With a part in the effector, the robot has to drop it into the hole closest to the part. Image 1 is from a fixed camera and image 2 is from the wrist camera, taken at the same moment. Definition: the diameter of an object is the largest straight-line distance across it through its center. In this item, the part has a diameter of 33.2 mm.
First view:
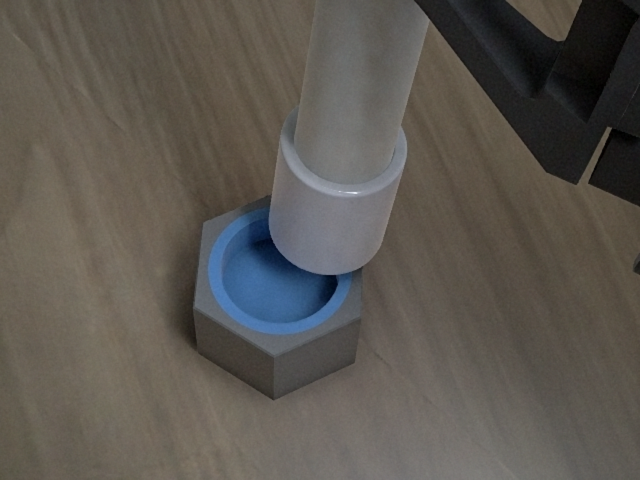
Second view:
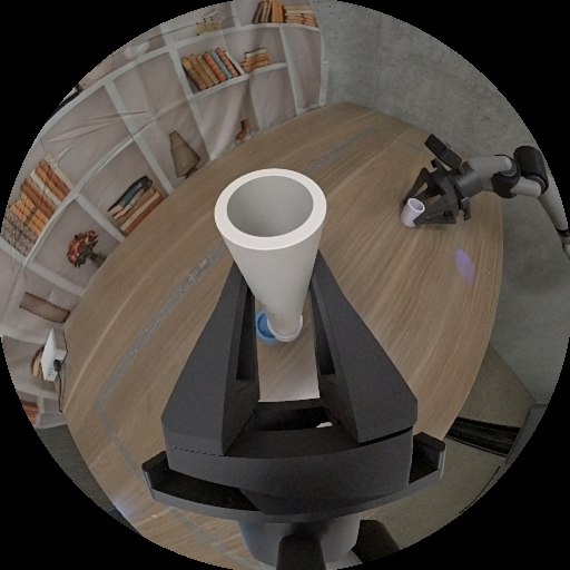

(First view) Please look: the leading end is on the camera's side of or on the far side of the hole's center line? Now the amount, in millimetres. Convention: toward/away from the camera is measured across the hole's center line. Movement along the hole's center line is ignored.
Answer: Far side, 12 mm

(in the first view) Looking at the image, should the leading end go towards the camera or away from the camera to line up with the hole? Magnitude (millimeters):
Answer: Towards, 12 mm

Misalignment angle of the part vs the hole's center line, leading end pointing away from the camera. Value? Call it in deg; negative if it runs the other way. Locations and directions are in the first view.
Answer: -2.9

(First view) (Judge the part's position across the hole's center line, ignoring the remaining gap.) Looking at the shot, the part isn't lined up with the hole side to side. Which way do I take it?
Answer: Left

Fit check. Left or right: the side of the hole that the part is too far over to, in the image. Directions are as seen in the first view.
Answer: Right

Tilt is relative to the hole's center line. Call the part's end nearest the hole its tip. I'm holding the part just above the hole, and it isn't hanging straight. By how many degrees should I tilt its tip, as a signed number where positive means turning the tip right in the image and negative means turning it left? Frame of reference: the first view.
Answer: 4.1°

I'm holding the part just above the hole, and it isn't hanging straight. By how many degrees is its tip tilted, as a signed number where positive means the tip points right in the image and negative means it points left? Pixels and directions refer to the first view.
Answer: -4.1°
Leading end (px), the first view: x=326, y=226
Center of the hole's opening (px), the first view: x=280, y=268
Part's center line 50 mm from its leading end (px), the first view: x=348, y=123
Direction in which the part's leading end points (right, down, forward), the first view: [-0.11, 0.51, 0.85]
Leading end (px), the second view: x=285, y=327
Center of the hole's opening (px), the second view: x=271, y=323
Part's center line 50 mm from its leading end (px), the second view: x=284, y=319
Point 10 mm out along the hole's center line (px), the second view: x=270, y=321
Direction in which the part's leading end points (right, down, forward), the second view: [0.02, 0.35, 0.94]
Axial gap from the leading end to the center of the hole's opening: 4 mm
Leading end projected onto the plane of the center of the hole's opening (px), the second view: x=286, y=327
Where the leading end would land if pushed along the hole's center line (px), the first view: x=325, y=232

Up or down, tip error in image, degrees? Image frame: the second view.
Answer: Up 2.3°

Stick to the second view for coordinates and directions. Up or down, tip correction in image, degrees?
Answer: Down 2.3°

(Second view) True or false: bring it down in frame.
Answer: False

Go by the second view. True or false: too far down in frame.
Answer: True
